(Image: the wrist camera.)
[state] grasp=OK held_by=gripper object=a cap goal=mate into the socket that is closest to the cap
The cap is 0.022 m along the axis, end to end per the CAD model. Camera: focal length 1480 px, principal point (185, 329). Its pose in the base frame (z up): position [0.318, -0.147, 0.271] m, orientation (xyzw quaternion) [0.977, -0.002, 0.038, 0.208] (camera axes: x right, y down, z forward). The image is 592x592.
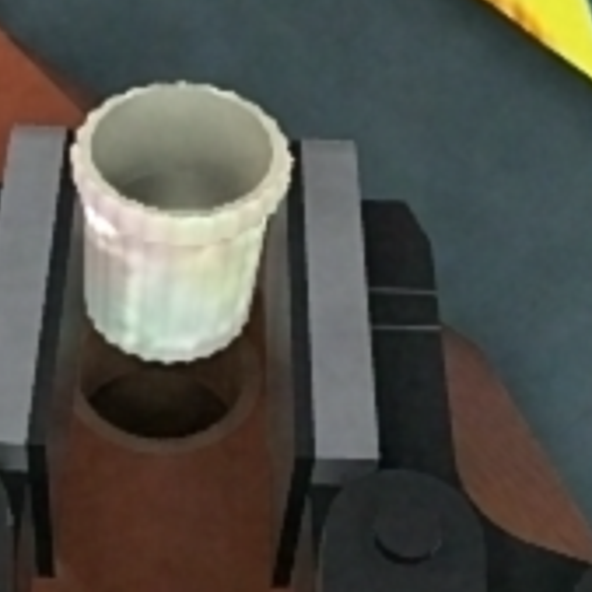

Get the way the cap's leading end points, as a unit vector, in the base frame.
[0.00, -0.91, -0.41]
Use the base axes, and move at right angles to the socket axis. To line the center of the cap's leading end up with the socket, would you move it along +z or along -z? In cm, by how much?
0.2 cm -z
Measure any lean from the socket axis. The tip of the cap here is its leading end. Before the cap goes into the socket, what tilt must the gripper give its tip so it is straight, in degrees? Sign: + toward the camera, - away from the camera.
-4°
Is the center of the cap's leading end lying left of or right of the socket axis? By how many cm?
0.0 cm
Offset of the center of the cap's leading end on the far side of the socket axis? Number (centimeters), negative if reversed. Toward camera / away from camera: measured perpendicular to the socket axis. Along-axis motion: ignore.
-0.2
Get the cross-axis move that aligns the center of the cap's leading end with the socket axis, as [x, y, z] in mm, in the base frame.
[-0.2, 0.8, -1.5]
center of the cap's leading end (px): (166, 310)
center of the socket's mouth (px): (160, 370)
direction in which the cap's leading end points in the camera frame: [-0.04, 0.66, 0.75]
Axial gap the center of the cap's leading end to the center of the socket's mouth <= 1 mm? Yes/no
no
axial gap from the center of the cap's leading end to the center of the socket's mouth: 1.2 cm
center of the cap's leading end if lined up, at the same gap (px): (163, 297)
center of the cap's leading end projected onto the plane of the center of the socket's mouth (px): (162, 383)
